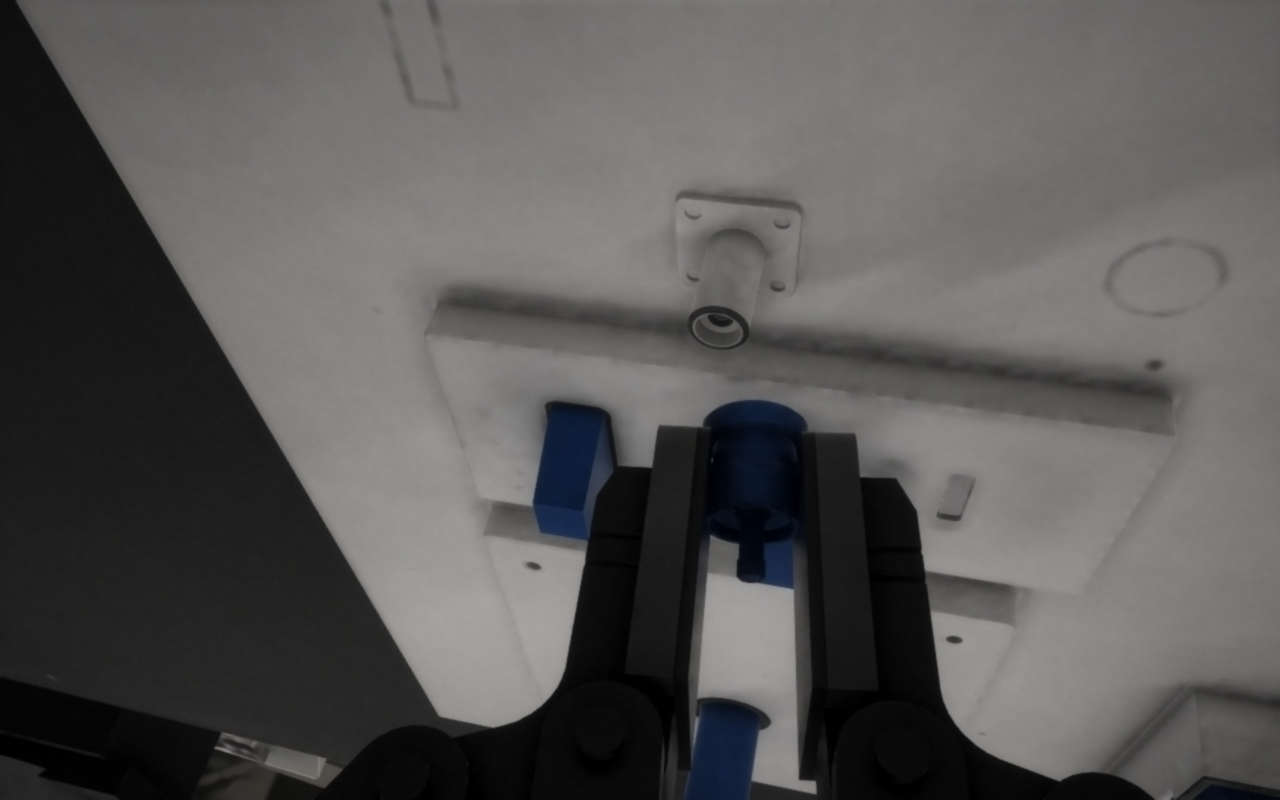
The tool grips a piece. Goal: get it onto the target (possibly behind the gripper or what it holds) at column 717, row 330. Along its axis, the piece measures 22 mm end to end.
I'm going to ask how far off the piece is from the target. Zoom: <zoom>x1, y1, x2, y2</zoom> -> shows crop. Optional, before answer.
<zoom>530, 220, 1000, 690</zoom>
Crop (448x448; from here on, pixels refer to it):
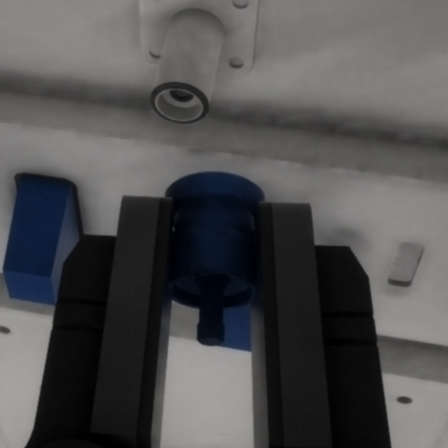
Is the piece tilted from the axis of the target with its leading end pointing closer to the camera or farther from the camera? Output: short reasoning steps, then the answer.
Leading end at [214, 195]
20 mm back along its center line: [211, 326]
If it were straight, that would be at [191, 317]
The difference has a component of 7.0 px farther from the camera
At about 3.65 px/mm, that's 7.0 / 3.65 = 1.9 mm
Its rear end leans asin(1.9 / 20) = 5° that way, so its leading end points closer to the camera
Answer: Closer
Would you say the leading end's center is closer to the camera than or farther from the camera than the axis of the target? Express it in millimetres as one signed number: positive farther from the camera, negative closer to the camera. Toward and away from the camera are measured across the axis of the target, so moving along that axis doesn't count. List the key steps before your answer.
Leading end at [214, 195], target at [178, 105]
Gap along the axis ≈ 7.5 mm
Pushed straight on, it lands at [222, 155]
Its miss has a component of 40.0 px farther from the camera
Scale that way ≈ 4.41 px/mm
Offset = 40.0 / 4.41 = 9.1 mm
Answer: 9.1
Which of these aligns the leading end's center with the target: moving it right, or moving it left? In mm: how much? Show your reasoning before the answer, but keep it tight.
Leading end at [214, 195], target at [178, 105]
Gap along the axis ≈ 7.5 mm
Pushed straight on, it lands at [222, 155]
Its miss has a component of 52.6 px right
Scale that way ≈ 6.97 px/mm
Offset = 52.6 / 6.97 = 7.5 mm
Answer: 7.5 mm left
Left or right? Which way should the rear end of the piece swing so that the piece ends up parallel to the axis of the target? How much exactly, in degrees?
8° left
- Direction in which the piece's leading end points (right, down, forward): [0.08, -0.86, 0.51]
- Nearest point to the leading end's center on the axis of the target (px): [169, 146]
